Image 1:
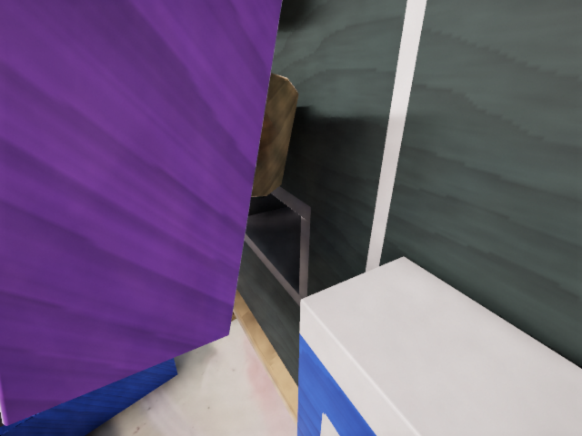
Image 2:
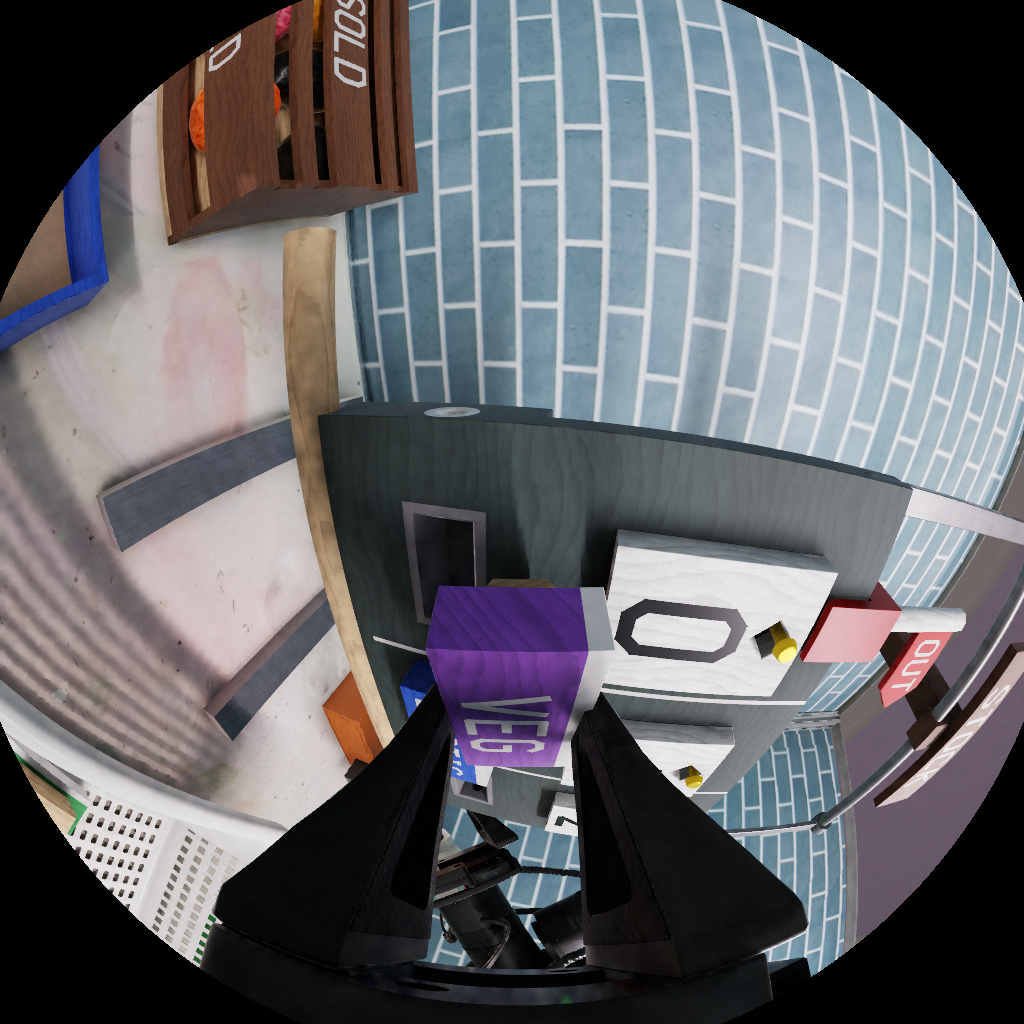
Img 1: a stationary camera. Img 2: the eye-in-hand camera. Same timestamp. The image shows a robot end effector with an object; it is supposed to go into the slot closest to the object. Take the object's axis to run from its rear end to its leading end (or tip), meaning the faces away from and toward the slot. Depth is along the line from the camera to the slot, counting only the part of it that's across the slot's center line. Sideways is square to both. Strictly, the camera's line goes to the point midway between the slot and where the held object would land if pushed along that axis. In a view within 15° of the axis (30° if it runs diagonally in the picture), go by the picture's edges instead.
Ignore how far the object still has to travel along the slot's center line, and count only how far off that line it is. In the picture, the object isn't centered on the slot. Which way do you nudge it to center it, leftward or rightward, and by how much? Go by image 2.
Leftward, 27.5 mm

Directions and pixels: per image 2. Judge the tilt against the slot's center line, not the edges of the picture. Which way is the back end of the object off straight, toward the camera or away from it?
Away from the camera, by 5°.

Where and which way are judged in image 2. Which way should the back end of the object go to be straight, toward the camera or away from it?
Toward the camera, by 5°.

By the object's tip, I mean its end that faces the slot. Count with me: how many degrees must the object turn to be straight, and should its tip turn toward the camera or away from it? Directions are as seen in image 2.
5 degrees, away from the camera.

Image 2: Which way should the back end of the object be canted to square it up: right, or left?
It should be canted left.
